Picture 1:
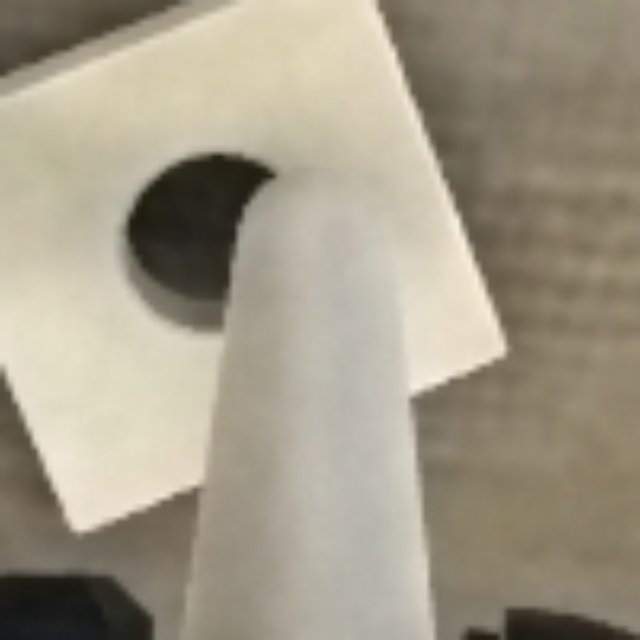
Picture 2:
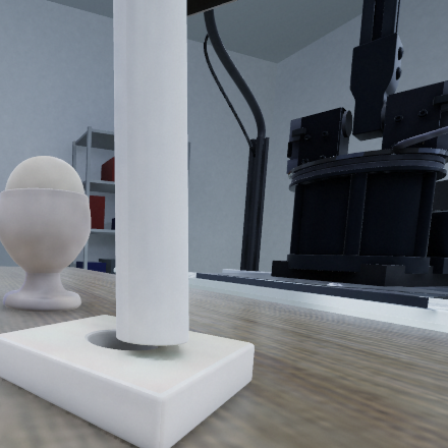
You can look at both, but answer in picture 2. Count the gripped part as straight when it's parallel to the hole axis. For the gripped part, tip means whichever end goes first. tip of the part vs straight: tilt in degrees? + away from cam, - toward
-4°
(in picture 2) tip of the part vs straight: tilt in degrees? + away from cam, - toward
-4°
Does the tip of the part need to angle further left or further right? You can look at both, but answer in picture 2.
Further left
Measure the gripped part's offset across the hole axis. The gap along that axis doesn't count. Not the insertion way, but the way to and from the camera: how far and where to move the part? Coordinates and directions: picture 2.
7.2 mm farther from the camera
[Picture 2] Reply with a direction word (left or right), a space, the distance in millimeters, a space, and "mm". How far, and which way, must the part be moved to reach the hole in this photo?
left 6.0 mm
